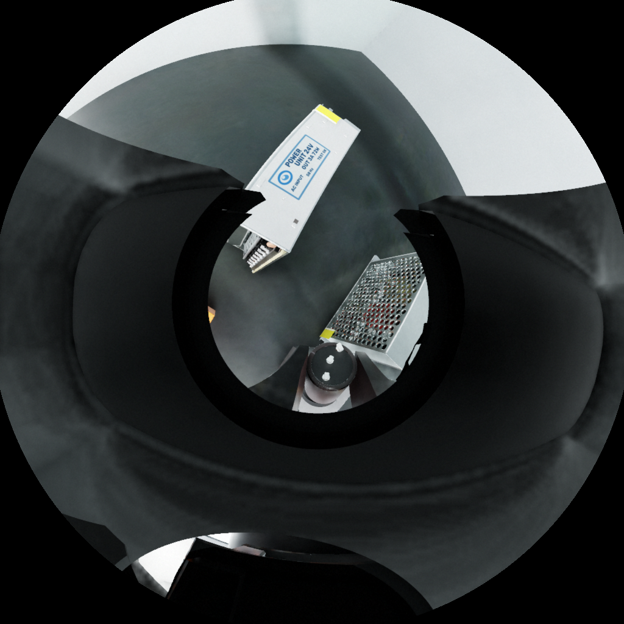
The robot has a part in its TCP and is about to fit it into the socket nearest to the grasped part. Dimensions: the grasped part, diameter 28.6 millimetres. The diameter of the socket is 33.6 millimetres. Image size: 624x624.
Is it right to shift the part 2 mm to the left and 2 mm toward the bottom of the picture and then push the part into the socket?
No. Tilt the part's back end 5° to the left and 25° toward the bottom of the picture, pivoting on its leading end. Then make that move, and guide it straight in.
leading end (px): (323, 385)
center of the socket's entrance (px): (320, 387)
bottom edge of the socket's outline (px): (320, 407)
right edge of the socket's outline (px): (341, 386)
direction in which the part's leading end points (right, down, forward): [-0.05, 0.54, 0.84]

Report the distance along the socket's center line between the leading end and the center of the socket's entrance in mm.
Unclear from nearly end-on: probably 2 to 20 mm. A side view would help.
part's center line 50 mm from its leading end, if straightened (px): (324, 404)
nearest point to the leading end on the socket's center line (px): (320, 389)
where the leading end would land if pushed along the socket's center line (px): (323, 384)
